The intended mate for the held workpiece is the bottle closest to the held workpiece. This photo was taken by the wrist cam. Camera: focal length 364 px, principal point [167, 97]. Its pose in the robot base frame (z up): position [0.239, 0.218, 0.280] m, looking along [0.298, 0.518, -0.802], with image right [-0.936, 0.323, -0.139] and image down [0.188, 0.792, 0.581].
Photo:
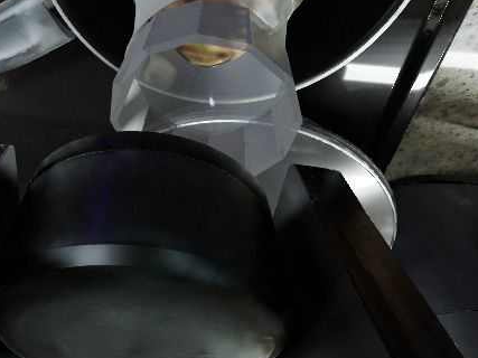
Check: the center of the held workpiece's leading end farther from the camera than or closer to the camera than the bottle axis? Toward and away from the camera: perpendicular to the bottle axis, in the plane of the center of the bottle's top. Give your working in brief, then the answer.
Leading end at [151, 212], bottle at [201, 121]
Gap along the axis ≈ 13.8 mm
Pushed straight on, it lands at [163, 154]
Its miss has a component of 39.2 px farther from the camera
Scale that way ≈ 3.9 px/mm
Offset = 39.2 / 3.9 = 10.1 mm
=> Farther
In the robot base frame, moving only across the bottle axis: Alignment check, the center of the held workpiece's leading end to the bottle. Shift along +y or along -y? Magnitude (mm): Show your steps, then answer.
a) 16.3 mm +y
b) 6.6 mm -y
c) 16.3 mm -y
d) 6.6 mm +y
Move right ≈ 6.2 mm, along [-0.91, 0.42, 0.00]
Move farther from the camera ≈ -10.1 mm, along [0.42, 0.91, 0.00]
y: 6.2 × 0.42 + -10.1 × 0.91 = -6.6 mm
=> b
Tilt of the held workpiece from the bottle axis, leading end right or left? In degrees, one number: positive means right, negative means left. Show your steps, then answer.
Leading end at [151, 212]
10 mm back along its center line: [146, 269]
If it were straight, that would be at [139, 269]
The difference has a component of 7.5 px right
At about 6.84 px/mm, that's 7.5 / 6.84 = 1.1 mm
Its tail end leans asin(1.1 / 10) = 6° that way, so its leading end points left
=> -6
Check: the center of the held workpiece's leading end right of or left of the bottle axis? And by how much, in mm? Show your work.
Leading end at [151, 212], bottle at [201, 121]
Gap along the axis ≈ 13.8 mm
Pushed straight on, it lands at [163, 154]
Its miss has a component of 32.6 px left
Scale that way ≈ 5.27 px/mm
Offset = 32.6 / 5.27 = 6.2 mm
=> 6.2 mm left
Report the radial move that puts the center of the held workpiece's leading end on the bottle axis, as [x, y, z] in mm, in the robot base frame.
[-9.8, -6.6, 0.0]
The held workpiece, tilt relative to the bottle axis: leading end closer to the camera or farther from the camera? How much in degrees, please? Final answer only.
1° farther
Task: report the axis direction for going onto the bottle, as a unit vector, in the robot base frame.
[0.00, 0.00, -1.00]
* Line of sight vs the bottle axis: 39°
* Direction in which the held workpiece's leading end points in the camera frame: [0.03, -0.58, 0.81]
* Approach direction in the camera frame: [0.14, -0.58, 0.80]
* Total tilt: 6°
